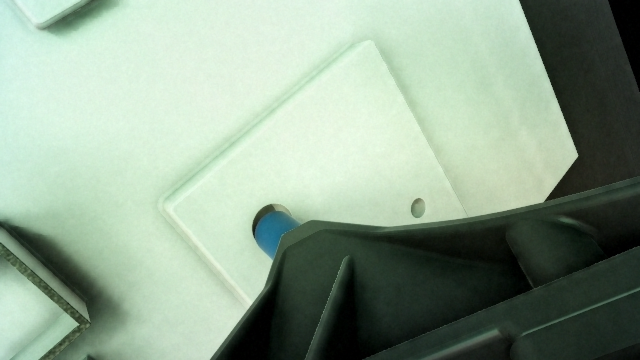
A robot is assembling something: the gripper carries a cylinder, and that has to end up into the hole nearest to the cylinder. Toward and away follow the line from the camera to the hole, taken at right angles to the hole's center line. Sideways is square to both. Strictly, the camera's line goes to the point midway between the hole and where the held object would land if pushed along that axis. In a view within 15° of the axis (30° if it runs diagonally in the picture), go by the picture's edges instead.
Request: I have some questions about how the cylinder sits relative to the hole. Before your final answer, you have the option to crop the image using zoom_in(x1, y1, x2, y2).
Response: zoom_in(220, 180, 330, 290)
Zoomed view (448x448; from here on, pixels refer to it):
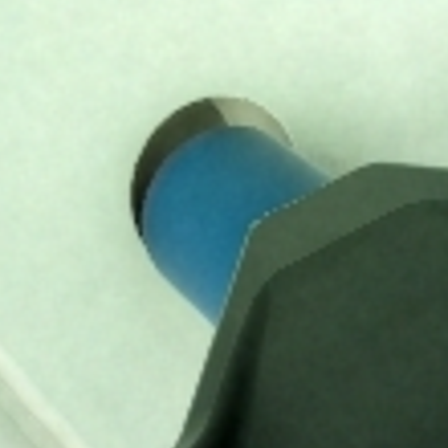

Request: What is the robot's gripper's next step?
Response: Swing the cylinder's rear end 8° up in the image, pivoting on its leading end. Shift the cylinder 1.6 mm up in the image. Then guide it straight in.
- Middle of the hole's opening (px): [218, 188]
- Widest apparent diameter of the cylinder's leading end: 180 px
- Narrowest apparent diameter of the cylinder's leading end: 157 px
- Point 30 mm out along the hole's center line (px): [386, 251]
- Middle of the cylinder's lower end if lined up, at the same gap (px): [233, 194]
